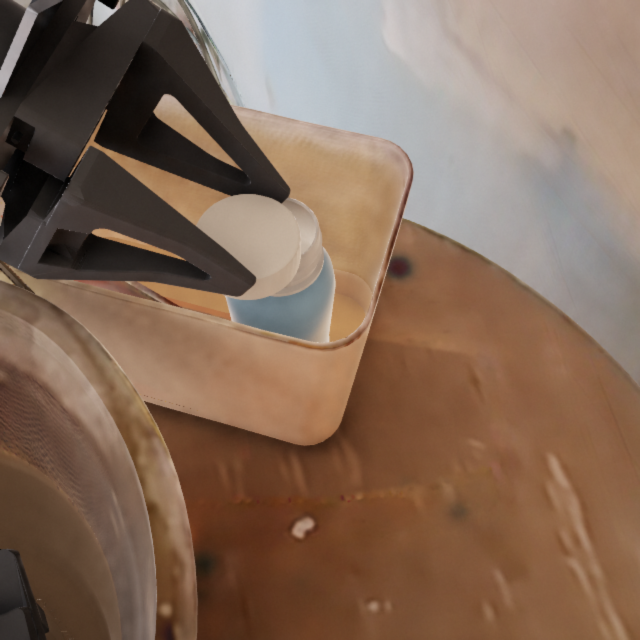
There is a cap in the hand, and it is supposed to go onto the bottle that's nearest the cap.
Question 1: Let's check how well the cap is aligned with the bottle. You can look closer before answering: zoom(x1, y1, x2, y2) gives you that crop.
zoom(160, 170, 370, 380)
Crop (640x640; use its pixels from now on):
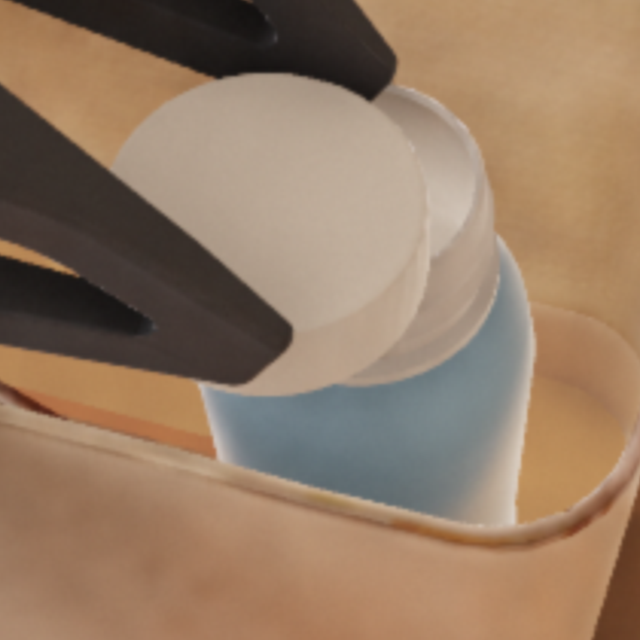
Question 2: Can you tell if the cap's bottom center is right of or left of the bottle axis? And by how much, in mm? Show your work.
Bottom at [270, 261], bottle at [354, 179]
Gap along the axis ≈ 1.0 mm
Pushed straight on, it lands at [271, 266]
Its miss has a component of 90.6 px left
Scale that way ≈ 7.66 px/mm
Offset = 90.6 / 7.66 = 11.8 mm
Answer: left, 11.8 mm
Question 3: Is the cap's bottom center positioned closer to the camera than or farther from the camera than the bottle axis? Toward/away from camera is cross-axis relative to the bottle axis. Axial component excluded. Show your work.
Bottom at [270, 261], bottle at [354, 179]
Gap along the axis ≈ 1.0 mm
Pushed straight on, it lands at [271, 266]
Its miss has a component of 79.9 px closer to the camera
Scale that way ≈ 6.21 px/mm
Offset = 79.9 / 6.21 = 12.9 mm
Answer: closer
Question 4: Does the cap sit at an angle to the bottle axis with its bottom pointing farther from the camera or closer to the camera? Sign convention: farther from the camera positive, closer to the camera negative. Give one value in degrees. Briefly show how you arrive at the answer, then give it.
Bottom at [270, 261]
10 mm back along its center line: [266, 217]
If it were straight, that would be at [265, 215]
The difference has a component of 1.3 px closer to the camera
At about 6.44 px/mm, that's 1.3 / 6.44 = 0.2 mm
Its top leans asin(0.2 / 10) = 1° that way, so its bottom points farther from the camera
Answer: 1
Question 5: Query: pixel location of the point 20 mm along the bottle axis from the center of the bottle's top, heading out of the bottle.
[349, 83]
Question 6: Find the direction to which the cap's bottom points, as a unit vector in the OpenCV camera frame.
[-0.02, 0.50, 0.87]
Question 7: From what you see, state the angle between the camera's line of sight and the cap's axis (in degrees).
34°
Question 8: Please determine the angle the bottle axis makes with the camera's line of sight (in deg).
37°
